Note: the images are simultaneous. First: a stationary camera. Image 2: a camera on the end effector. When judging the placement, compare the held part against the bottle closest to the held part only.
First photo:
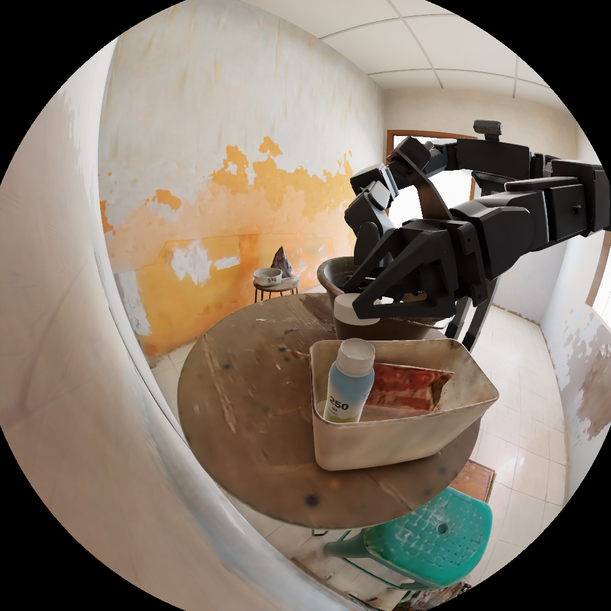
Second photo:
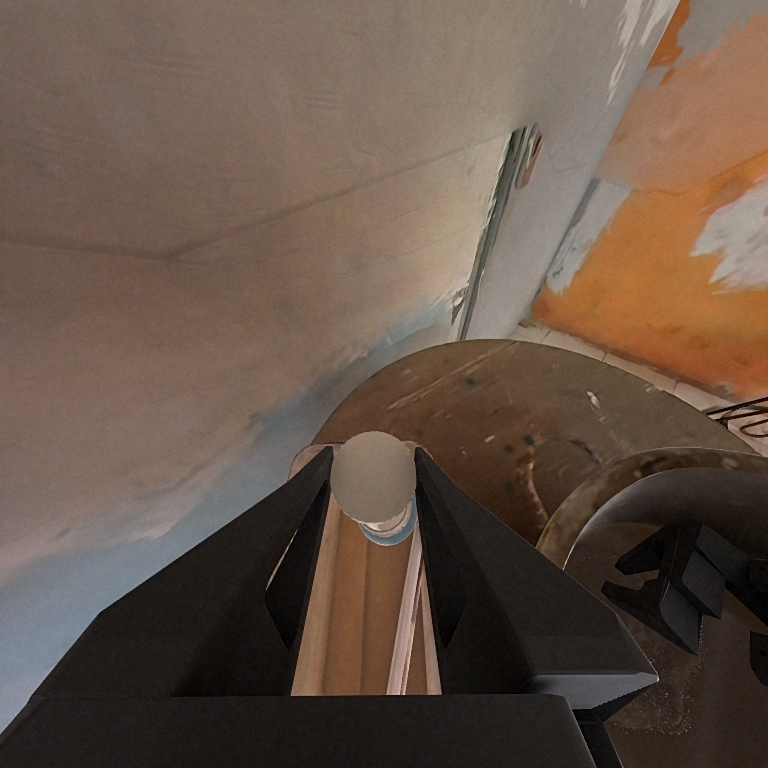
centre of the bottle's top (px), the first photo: [357, 348]
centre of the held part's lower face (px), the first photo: [357, 315]
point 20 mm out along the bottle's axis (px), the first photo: [361, 331]
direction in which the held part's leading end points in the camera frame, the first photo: [-0.01, 0.93, 0.36]
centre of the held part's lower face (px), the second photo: [373, 478]
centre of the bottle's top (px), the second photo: [381, 501]
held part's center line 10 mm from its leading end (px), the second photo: [373, 473]
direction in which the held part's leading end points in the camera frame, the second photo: [-0.03, 0.57, 0.82]
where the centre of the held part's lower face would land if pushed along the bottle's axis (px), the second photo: [381, 489]
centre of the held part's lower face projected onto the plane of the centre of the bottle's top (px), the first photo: [351, 348]

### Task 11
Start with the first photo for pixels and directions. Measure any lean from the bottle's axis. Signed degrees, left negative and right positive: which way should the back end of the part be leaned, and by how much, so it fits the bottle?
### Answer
+4°

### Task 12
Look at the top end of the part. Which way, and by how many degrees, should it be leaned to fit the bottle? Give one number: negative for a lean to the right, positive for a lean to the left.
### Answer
-4°

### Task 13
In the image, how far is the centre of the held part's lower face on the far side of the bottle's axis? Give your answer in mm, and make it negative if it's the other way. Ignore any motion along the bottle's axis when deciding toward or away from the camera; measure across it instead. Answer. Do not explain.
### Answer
-2

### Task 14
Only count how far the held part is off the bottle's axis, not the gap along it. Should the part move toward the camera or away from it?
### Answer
away

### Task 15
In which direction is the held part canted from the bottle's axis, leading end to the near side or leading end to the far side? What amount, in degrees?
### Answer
7 degrees to the near side

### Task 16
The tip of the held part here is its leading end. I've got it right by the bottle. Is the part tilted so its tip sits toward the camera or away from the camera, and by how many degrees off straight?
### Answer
Tip toward the camera, 7°
